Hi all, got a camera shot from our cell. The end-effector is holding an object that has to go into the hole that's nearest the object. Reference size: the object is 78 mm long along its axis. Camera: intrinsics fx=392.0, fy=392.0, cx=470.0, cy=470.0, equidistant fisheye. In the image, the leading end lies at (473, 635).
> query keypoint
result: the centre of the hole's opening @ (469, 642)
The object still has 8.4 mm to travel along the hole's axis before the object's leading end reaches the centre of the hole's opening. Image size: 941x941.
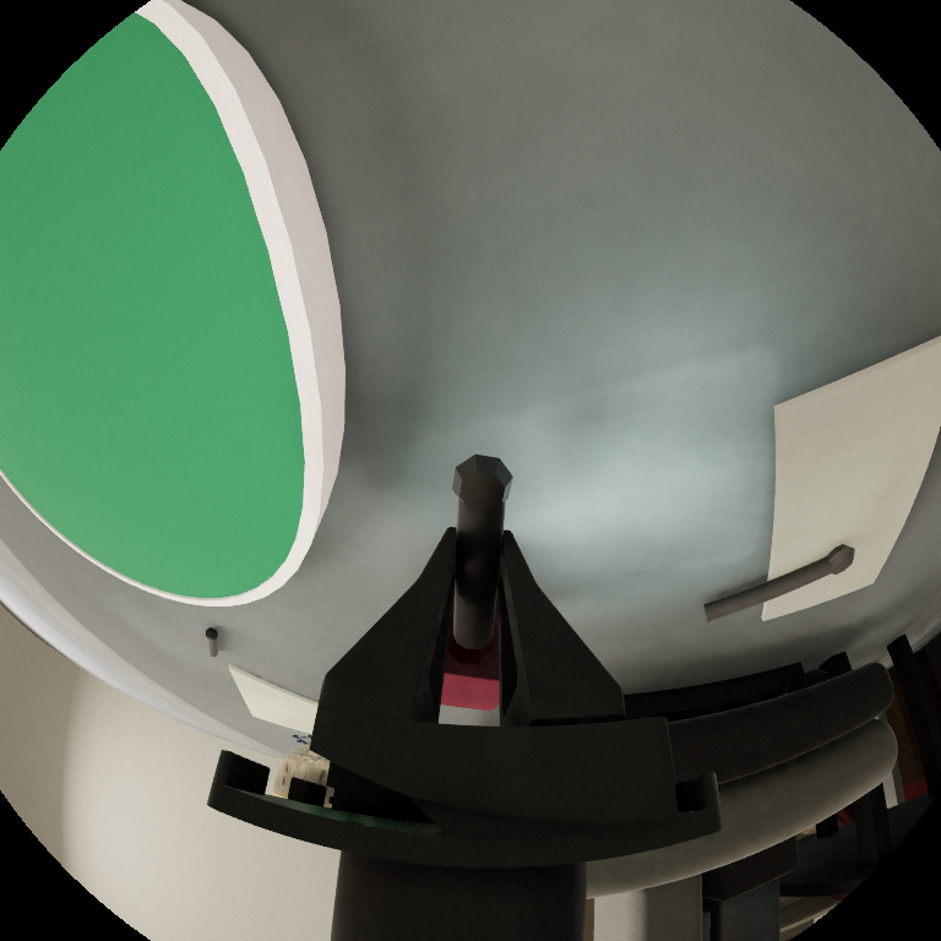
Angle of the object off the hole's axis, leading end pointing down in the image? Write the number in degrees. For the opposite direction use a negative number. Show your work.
Leading end at (473, 635)
50 mm back along its center line: (480, 532)
If it were straight, that would be at (518, 570)
The difference has a component of 41.2 px up in the image
At about 2.46 px/mm, that's 41.2 / 2.46 = 16.7 mm
Its tail end leans asin(16.7 / 50) = 20° that way, so its leading end points down in the image
Final answer: 20
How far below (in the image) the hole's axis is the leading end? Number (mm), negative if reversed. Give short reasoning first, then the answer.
Leading end at (473, 635), hole at (469, 642)
Gap along the axis ≈ 8.4 mm
Pushed straight in, it lands at (467, 643)
Its miss has a component of 0.8 px down in the image
Scale that way ≈ 2.1 px/mm
Offset = 0.8 / 2.1 = 0.4 mm
Final answer: 0.4
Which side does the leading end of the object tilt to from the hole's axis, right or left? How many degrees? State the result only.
12 deg right
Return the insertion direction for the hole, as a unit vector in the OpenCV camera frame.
[-0.27, 0.72, 0.64]
